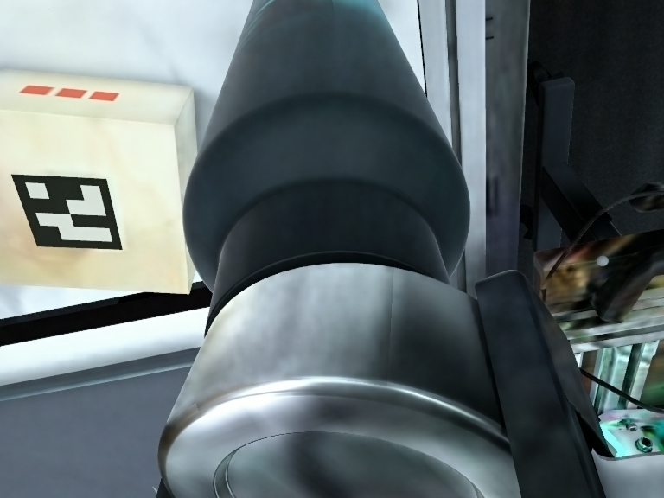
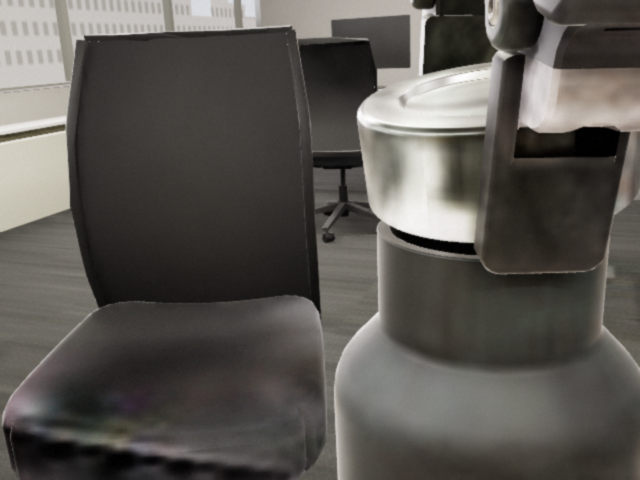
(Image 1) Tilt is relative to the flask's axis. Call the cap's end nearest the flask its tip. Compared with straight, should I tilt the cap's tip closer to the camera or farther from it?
Closer to the camera.
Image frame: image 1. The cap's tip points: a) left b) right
b
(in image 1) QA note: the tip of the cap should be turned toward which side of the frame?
Left
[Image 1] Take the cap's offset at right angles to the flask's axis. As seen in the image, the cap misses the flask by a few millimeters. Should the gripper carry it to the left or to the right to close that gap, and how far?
To the left, 4.2 mm
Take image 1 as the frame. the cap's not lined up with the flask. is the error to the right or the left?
to the right
